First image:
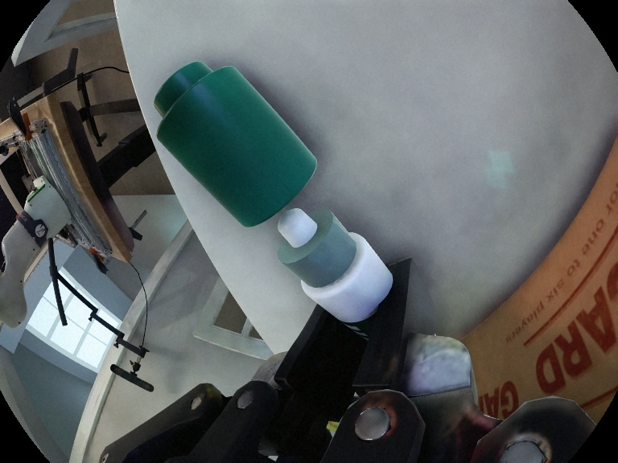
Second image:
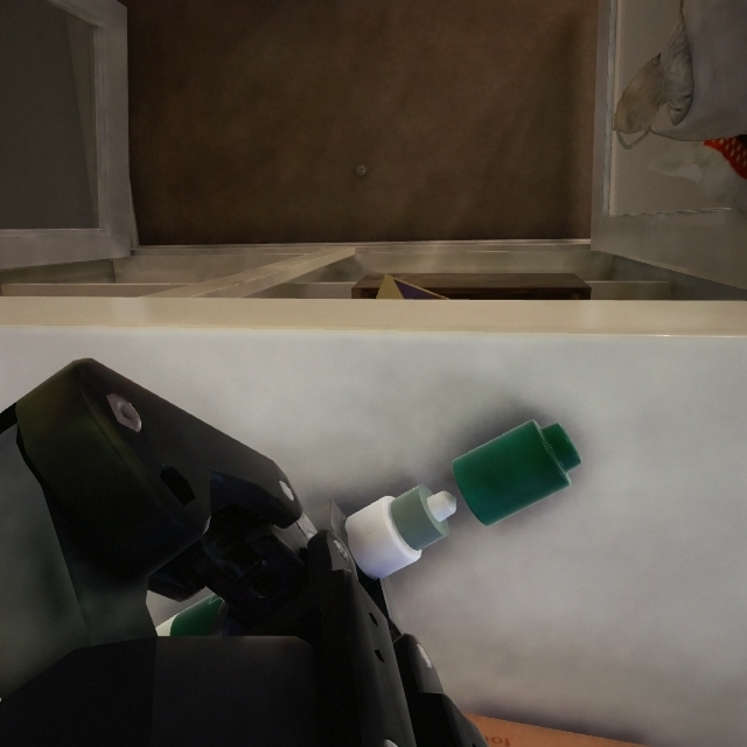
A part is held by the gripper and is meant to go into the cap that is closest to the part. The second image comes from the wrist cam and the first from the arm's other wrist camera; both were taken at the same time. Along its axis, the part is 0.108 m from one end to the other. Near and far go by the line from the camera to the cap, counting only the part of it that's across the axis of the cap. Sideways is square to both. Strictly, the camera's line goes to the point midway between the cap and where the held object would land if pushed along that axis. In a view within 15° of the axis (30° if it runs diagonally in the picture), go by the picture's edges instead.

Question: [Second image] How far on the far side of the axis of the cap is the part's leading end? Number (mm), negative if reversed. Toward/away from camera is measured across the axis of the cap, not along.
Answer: -2

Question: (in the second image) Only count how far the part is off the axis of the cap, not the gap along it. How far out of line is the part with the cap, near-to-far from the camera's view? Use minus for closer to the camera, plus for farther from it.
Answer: -2 mm

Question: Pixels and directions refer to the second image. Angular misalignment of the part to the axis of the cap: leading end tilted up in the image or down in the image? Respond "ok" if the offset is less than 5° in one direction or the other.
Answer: ok

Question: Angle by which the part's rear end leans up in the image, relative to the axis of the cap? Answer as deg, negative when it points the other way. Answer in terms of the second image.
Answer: -1
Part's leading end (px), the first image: [281, 212]
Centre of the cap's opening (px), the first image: [278, 191]
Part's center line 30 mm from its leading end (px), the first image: [361, 292]
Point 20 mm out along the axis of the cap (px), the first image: [337, 254]
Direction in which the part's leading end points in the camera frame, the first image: [-0.62, -0.65, -0.45]
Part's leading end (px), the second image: [456, 497]
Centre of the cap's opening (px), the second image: [470, 492]
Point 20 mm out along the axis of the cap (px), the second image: [405, 526]
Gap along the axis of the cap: 3 mm
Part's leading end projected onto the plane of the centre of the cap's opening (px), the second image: [467, 491]
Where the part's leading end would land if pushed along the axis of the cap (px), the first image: [270, 200]
